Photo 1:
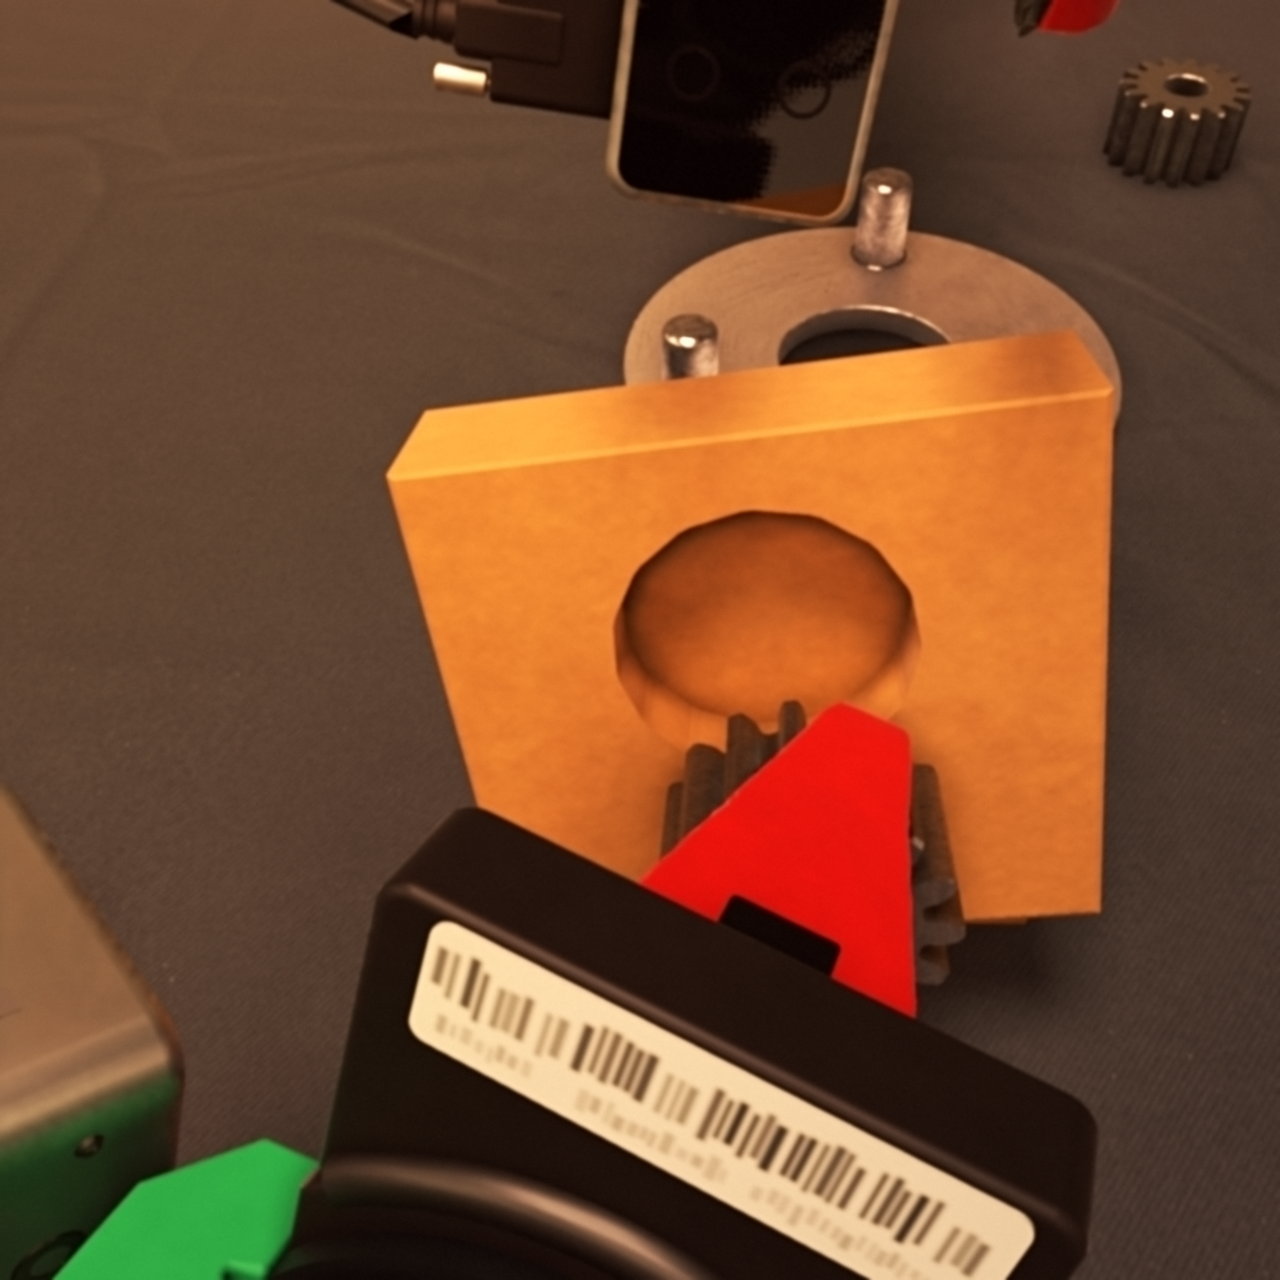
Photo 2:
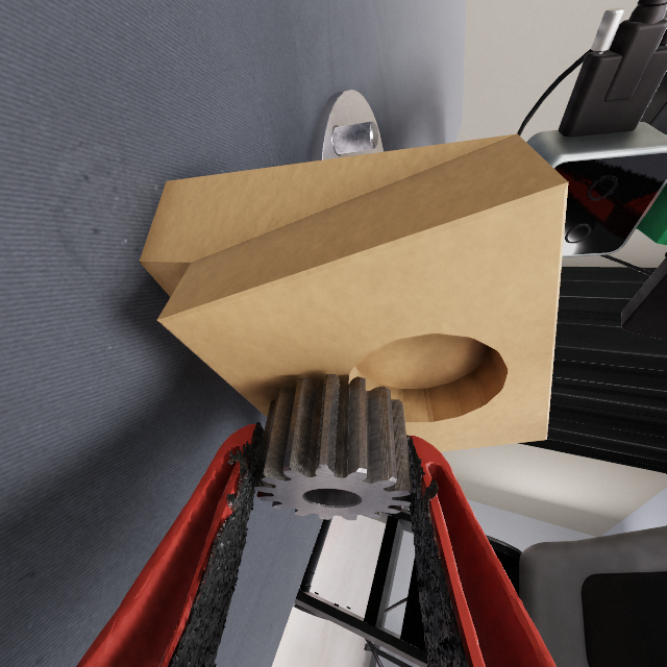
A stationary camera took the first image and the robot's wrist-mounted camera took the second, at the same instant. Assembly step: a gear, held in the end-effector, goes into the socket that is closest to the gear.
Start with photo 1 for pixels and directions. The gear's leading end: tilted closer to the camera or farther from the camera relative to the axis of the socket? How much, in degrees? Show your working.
If it were straight, the gear would be seen about 38° from end-on
It's seen about 38° from end-on
Its tail end leans 38 - 38 = 0°
=> 0°
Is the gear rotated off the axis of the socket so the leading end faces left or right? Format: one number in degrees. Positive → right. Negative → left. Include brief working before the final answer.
Leading end at [803, 812]
10 mm back along its center line: [805, 855]
If it were straight, that would be at [805, 855]
The difference has a component of 0.8 px left
At about 6.91 px/mm, that's 0.8 / 6.91 = 0.1 mm
Its tail end leans asin(0.1 / 10) = 1° that way, so its leading end points right
=> +1
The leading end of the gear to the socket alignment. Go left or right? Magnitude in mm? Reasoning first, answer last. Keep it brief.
Leading end at [803, 812], socket at [765, 649]
Gap along the axis ≈ 2.1 mm
Pushed straight in, it lands at [803, 804]
Its miss has a component of 33.5 px right
Scale that way ≈ 6.77 px/mm
Offset = 33.5 / 6.77 = 4.9 mm
=> left, 4.9 mm
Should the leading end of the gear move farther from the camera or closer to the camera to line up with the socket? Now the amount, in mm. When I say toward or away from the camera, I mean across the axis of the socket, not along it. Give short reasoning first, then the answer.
Photo 1: leading end at [803, 812], socket at [765, 649]
Photo 2: leading end at [337, 412], socket at [424, 385]
Let g be the gap along the axis, d the offset away from photo 1's camera, and s the offset to the right in photo 1
s ≈ 5.0 mm
In photo 1 it looks 25.0 mm out along the axis: 0.52 g + 0.86 d - 0.02 s = 25.0
In photo 2 it looks 5.1 mm out along the axis: 0.84 g + 0.02 d + 0.55 s = 5.1
Solving: g = 2.1 mm, d = 27.9 mm
=> closer, 27.9 mm
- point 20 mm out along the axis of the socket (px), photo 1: [765, 728]
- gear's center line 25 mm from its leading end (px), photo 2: [332, 496]
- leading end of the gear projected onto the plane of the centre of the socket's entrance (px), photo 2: [337, 406]
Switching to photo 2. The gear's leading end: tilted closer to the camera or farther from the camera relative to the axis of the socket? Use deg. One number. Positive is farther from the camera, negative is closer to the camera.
+1
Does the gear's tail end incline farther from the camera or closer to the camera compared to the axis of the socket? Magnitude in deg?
closer, 1°
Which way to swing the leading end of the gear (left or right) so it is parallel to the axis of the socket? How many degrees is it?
0°
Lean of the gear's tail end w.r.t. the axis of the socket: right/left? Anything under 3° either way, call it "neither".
neither
